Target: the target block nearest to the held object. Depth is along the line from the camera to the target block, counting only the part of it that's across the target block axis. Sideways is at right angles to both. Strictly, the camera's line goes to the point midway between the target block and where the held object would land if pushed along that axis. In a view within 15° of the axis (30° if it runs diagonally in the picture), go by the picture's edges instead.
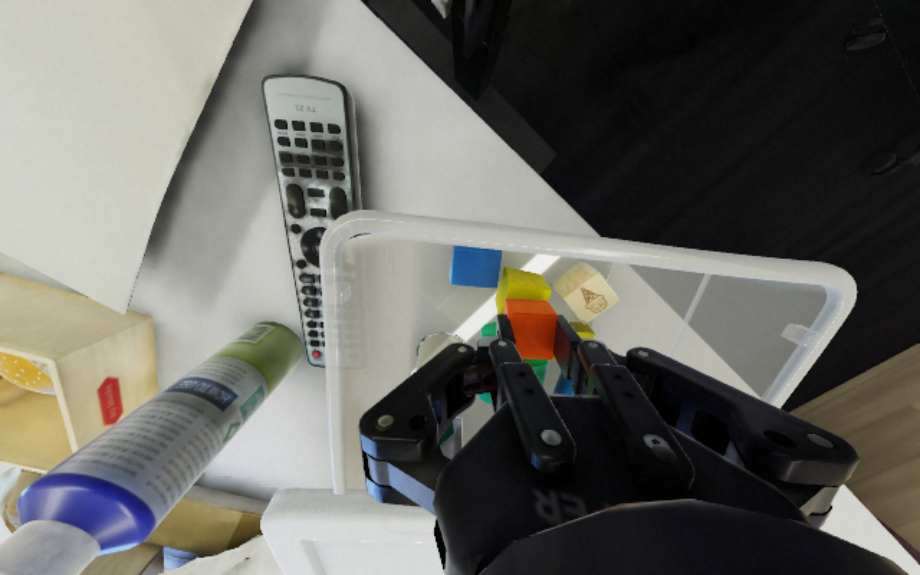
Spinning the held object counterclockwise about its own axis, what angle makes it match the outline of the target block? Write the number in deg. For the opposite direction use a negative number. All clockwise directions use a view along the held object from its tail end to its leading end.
-12
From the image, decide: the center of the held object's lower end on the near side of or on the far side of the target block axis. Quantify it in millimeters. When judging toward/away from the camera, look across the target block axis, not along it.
6 mm to the far side
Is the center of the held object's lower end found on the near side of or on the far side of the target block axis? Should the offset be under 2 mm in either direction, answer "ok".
far side
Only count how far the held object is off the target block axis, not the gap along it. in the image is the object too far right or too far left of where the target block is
too far left
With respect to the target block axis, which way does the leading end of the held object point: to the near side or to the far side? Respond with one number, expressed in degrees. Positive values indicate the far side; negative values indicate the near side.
7
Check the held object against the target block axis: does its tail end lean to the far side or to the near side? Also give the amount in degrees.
7° to the near side
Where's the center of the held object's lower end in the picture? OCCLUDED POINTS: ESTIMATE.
[524, 319]
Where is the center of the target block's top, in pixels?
[525, 304]
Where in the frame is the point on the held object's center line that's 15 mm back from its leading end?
[528, 328]
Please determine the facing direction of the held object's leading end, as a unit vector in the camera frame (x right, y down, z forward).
[0.05, -0.27, 0.96]
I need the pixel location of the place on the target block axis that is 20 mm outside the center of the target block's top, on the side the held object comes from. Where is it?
[532, 318]
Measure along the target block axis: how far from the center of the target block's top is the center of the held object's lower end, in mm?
8 mm
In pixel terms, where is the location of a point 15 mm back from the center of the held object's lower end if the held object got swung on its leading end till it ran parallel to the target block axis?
[529, 330]
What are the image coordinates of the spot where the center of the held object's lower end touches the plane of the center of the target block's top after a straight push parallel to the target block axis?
[521, 314]
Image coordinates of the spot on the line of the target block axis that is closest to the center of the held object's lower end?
[527, 309]
